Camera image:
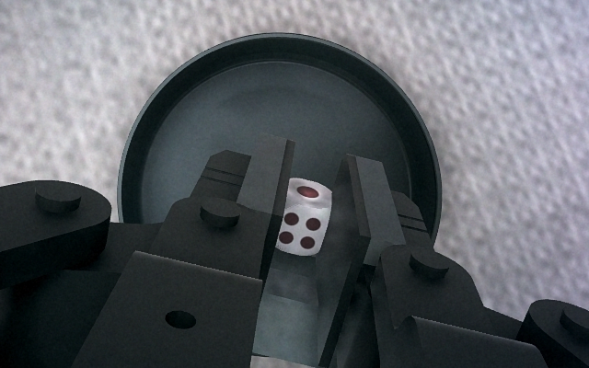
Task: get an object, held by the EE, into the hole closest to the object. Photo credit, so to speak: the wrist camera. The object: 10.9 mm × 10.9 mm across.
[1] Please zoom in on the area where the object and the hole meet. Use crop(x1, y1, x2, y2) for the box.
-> crop(190, 200, 330, 340)
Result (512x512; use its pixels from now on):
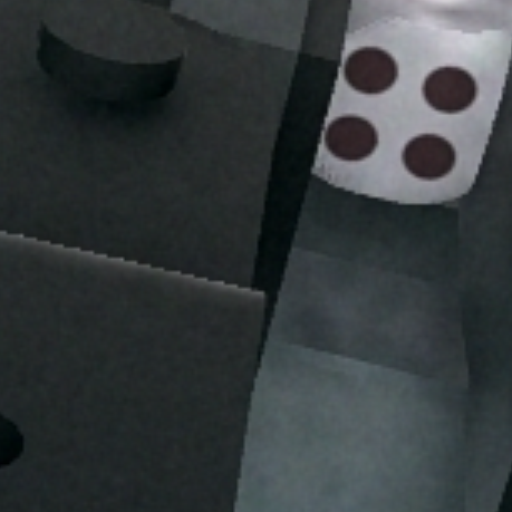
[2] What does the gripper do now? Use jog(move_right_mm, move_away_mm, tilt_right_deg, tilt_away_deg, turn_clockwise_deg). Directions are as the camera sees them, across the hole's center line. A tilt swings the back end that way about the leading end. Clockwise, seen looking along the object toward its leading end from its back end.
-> jog(0.7, -3.4, 0, 15, -1)
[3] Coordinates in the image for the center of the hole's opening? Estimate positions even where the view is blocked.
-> [368, 224]
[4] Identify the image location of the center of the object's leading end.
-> [378, 146]
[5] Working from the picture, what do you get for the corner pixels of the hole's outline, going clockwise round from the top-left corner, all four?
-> [253, 156], [475, 213], [494, 297], [249, 236]
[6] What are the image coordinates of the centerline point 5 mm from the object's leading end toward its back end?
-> [401, 68]
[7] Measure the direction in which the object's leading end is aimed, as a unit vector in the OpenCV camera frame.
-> [-0.24, 0.86, 0.45]
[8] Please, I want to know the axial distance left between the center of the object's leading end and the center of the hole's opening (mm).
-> 3.2
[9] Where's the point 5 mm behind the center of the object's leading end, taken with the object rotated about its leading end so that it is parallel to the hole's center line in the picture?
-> [404, 59]
